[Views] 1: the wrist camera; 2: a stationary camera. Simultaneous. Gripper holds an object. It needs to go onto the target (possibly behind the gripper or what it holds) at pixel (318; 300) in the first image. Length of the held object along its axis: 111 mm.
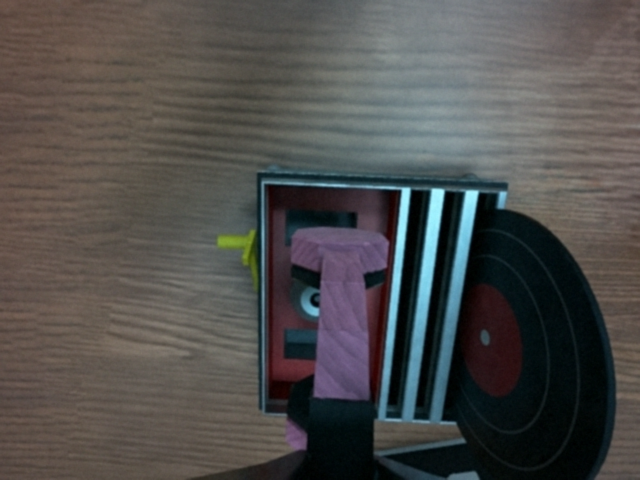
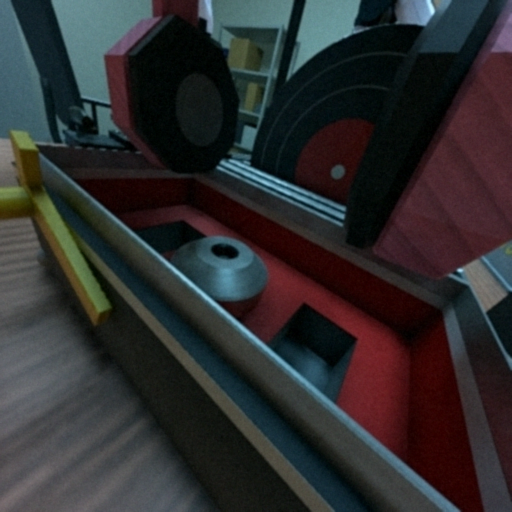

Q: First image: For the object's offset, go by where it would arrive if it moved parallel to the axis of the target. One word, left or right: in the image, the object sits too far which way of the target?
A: right
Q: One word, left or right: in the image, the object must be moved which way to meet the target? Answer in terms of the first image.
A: left
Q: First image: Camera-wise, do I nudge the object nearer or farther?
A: nearer
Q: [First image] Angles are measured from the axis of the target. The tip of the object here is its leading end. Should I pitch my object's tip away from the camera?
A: No.
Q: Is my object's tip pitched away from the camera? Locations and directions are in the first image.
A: Yes.
